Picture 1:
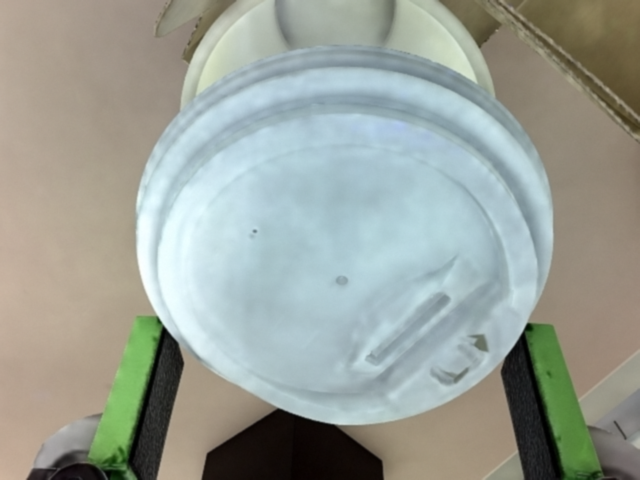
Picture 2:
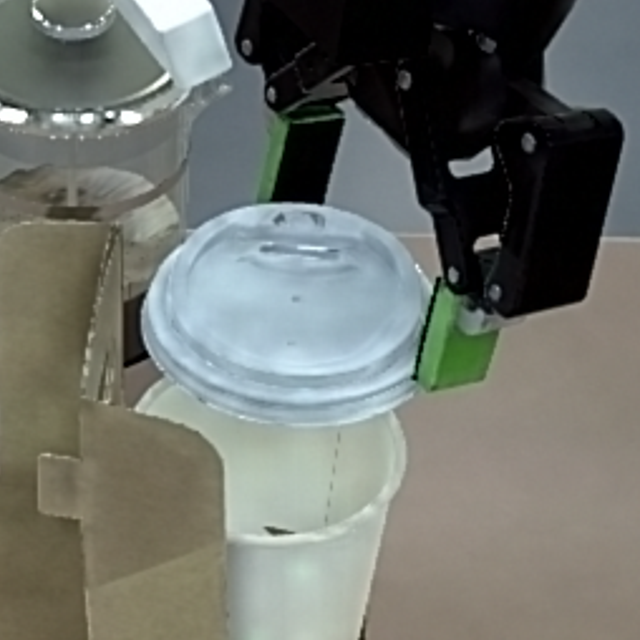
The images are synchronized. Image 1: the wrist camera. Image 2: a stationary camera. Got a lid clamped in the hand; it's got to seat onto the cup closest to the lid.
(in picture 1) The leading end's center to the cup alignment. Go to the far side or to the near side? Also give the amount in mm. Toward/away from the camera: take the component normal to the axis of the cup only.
Near side, 7.7 mm

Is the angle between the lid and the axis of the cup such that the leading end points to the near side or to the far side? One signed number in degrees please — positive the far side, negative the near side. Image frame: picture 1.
0
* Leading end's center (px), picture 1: (341, 252)
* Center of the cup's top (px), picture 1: (338, 139)
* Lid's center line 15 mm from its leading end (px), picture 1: (341, 294)
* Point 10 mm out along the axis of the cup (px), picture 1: (339, 154)
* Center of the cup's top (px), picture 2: (264, 440)
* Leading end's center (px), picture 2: (293, 325)
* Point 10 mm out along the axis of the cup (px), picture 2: (266, 417)
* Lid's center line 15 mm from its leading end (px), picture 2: (296, 287)
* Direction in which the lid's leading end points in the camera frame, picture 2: [-0.02, 0.77, 0.64]
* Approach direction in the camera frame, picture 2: [-0.01, 0.77, 0.63]
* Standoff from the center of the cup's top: 44.4 mm
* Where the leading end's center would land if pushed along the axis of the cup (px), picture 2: (285, 432)
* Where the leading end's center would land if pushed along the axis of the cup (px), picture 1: (339, 163)
